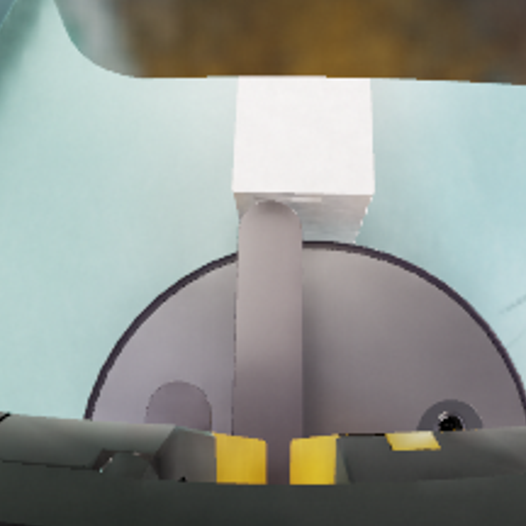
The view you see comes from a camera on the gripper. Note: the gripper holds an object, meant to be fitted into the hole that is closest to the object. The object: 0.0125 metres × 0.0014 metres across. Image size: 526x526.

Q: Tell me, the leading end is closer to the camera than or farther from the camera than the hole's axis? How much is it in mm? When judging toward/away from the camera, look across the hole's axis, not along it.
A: 0.3 mm farther
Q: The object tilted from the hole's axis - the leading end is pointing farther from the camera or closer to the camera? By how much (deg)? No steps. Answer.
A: 5° farther
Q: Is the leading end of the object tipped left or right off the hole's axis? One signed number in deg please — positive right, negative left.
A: -1
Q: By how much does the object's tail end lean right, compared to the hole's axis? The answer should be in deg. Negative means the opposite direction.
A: 1
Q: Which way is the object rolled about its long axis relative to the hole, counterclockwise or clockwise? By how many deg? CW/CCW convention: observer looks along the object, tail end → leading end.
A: 3° clockwise
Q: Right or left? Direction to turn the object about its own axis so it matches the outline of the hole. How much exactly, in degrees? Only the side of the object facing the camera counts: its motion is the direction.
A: 3° left
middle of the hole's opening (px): [287, 198]
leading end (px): [270, 201]
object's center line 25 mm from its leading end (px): [268, 326]
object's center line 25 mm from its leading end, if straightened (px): [266, 328]
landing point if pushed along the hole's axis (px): [270, 198]
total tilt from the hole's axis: 5°
